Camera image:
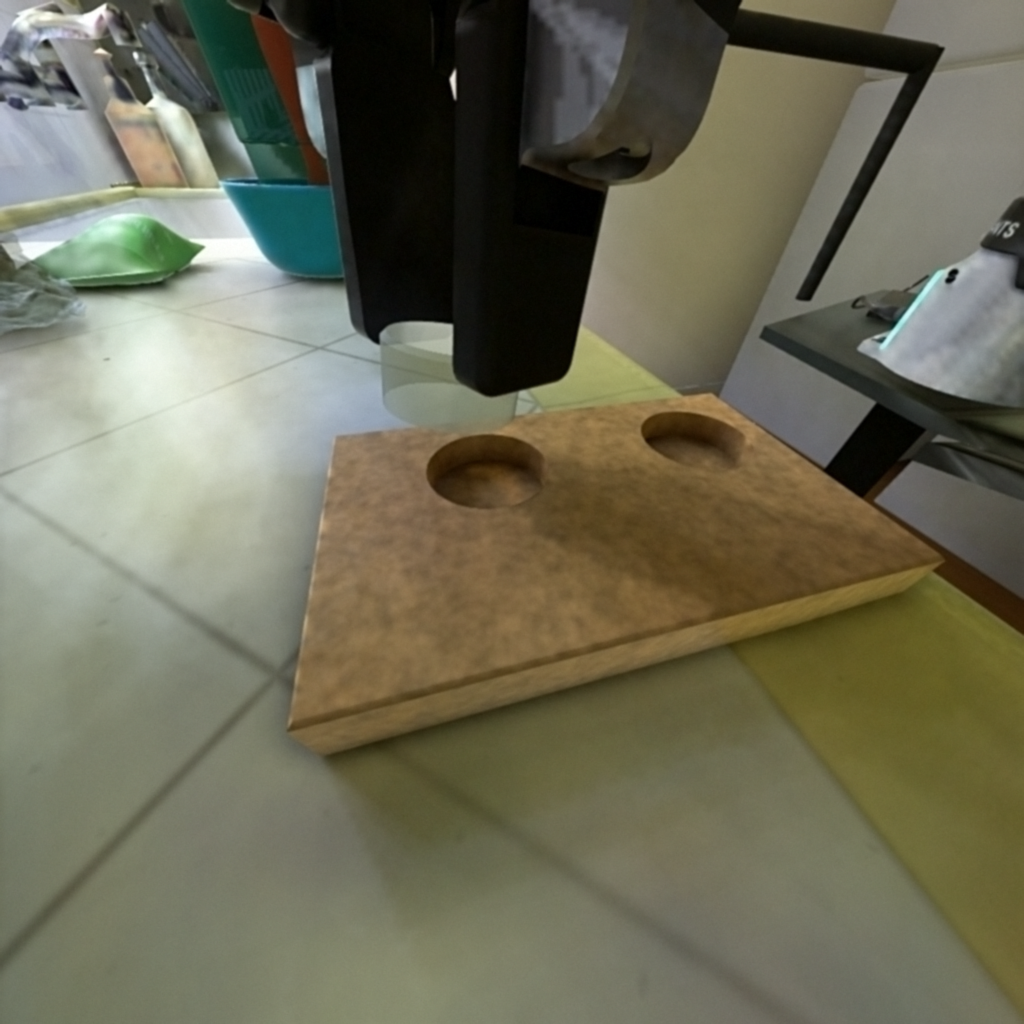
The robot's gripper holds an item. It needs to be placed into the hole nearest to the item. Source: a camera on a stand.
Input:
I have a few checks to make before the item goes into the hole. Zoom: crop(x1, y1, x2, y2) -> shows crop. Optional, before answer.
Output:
crop(300, 260, 620, 580)
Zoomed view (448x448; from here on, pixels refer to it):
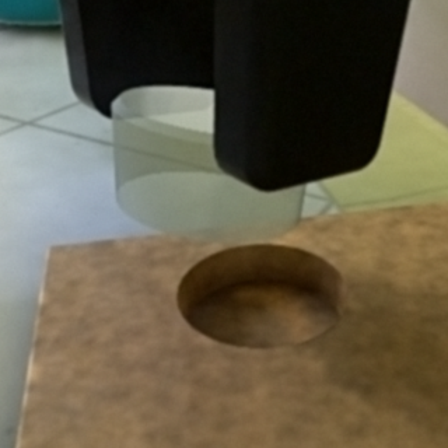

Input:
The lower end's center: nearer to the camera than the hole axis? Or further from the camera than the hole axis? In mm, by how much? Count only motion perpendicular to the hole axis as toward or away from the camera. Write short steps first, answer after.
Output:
Lower end at (211, 203), hole at (262, 289)
Gap along the axis ≈ 13.2 mm
Pushed straight in, it lands at (218, 275)
Its miss has a component of 16.4 px further from the camera
Scale that way ≈ 3.6 px/mm
Offset = 16.4 / 3.6 = 4.6 mm
=> Further, 4.6 mm

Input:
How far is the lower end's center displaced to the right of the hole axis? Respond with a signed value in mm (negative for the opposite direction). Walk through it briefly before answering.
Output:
Lower end at (211, 203), hole at (262, 289)
Gap along the axis ≈ 13.2 mm
Pushed straight in, it lands at (218, 275)
Its miss has a component of 42.9 px to the left
Scale that way ≈ 6.08 px/mm
Offset = 42.9 / 6.08 = 7.1 mm
=> -7.1

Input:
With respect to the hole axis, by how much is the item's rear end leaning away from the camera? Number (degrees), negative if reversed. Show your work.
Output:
If it were straight, the item would be seen about 63° from end-on
It's seen about 69° from end-on
Its rear end leans 69 - 63 = 6° further from the camera, so its lower end points nearer to the camera
=> 6

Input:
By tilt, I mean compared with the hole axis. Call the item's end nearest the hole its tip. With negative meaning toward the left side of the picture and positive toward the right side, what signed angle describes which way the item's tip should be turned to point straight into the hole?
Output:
+9°

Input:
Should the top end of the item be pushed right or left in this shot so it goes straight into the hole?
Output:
Left.

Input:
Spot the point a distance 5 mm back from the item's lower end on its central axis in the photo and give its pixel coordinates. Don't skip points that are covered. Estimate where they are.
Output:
(213, 169)

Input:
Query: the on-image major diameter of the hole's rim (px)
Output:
171 px

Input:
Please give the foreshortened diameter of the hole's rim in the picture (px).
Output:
104 px

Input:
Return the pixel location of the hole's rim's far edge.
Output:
(257, 243)

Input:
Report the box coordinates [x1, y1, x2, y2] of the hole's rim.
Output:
[176, 244, 347, 348]

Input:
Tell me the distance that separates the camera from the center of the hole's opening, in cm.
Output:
8.3 cm

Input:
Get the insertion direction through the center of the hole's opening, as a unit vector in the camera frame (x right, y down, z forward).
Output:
[-0.02, 0.72, 0.70]

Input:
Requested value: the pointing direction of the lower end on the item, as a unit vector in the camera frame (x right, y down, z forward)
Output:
[-0.16, 0.79, 0.59]

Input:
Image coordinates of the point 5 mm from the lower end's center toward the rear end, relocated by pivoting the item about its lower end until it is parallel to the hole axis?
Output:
(208, 170)

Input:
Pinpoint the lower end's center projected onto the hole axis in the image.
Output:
(260, 216)

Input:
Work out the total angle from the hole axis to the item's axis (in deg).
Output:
11 degrees
